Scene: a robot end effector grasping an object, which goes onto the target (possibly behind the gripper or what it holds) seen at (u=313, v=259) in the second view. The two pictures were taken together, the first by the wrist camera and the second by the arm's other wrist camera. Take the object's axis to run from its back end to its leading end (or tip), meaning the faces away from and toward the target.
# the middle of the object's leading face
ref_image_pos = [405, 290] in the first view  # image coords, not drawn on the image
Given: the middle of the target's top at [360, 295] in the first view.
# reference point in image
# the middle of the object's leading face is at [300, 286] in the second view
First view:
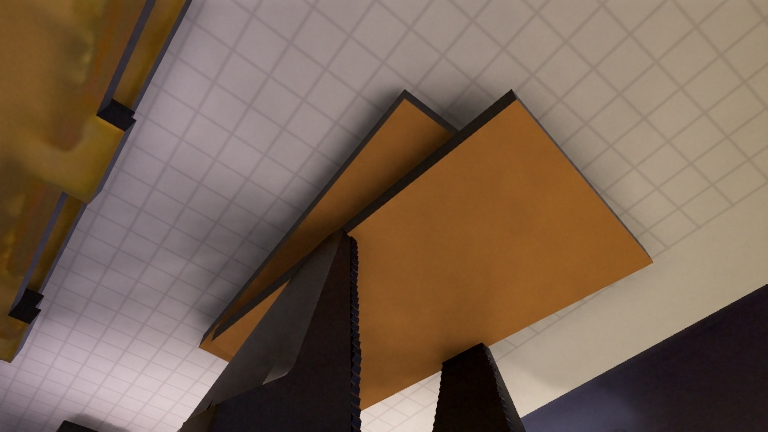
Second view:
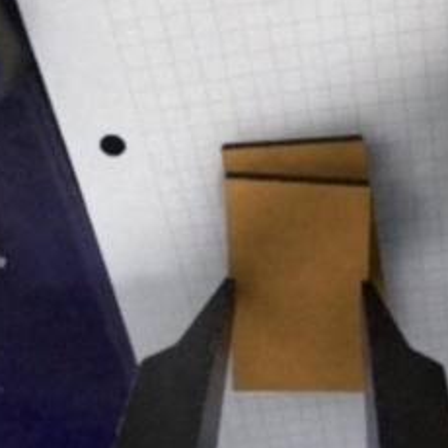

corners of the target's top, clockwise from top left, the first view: [409, 93], [582, 233], [332, 412], [185, 345]
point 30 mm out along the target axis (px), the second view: [311, 365]
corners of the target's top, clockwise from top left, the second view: [219, 151], [372, 135], [394, 352], [263, 363]
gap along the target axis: 1.1 mm
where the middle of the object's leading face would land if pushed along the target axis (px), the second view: [300, 282]
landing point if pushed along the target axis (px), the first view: [405, 285]
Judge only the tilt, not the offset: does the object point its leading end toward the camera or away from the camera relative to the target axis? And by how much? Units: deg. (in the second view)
0°
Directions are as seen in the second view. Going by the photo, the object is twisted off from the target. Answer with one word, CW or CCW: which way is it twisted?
CW
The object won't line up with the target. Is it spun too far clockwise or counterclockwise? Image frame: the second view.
It's spun 8° too far clockwise.
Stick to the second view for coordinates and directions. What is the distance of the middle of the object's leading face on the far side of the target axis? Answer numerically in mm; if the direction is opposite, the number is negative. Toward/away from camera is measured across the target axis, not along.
7.0
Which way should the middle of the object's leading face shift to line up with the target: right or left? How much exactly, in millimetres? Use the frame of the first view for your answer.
left, 7.0 mm
